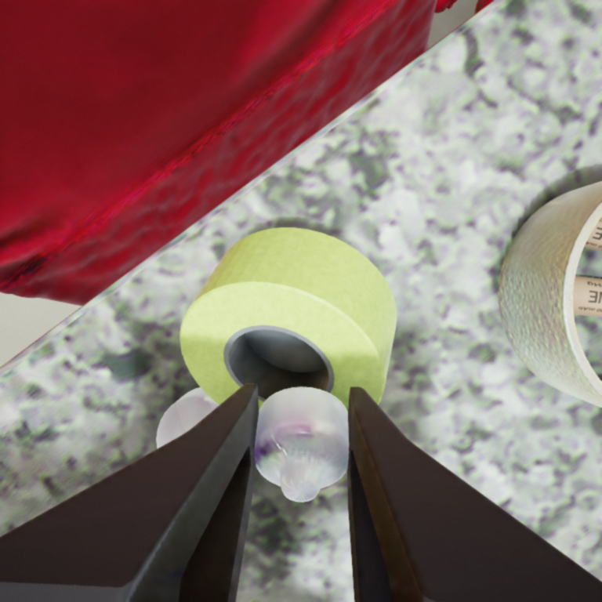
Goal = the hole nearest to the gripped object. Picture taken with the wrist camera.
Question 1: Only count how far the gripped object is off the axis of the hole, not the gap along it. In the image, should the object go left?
Yes

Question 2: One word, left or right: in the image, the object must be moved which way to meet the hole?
left

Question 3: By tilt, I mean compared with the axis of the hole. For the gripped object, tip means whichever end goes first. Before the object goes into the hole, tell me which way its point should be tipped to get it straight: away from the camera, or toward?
Toward

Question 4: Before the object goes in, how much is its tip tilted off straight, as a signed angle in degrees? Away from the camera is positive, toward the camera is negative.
+7°

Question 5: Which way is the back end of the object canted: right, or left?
It's canted right.
